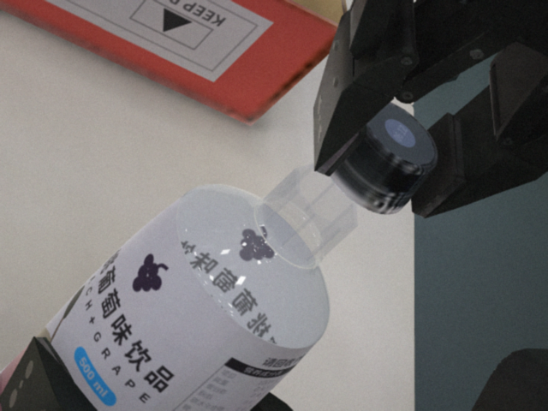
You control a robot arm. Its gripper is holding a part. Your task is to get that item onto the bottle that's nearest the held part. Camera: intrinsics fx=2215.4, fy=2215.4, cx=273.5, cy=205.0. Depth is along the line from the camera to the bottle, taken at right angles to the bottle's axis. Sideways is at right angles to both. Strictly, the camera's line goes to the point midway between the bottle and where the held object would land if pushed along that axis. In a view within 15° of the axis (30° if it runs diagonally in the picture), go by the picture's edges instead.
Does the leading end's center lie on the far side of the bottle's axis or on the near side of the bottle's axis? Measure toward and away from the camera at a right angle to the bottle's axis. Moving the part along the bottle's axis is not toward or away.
far side

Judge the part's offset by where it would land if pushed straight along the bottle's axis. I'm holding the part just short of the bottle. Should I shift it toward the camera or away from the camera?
I should shift it toward the camera.

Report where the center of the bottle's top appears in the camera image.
(327, 196)

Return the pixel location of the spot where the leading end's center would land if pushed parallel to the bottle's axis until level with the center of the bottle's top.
(343, 194)

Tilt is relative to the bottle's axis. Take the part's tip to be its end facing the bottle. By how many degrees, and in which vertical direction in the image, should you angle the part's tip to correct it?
5° up

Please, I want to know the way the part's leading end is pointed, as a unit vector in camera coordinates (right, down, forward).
[-0.55, 0.64, 0.53]

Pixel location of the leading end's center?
(362, 176)

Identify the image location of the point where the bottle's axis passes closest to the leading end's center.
(346, 178)

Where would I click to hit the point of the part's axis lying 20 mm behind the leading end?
(400, 133)

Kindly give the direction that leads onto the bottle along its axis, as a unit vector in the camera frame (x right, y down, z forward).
[-0.62, 0.59, 0.52]

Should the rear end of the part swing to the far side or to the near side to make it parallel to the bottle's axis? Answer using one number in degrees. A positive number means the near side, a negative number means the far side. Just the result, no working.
-1
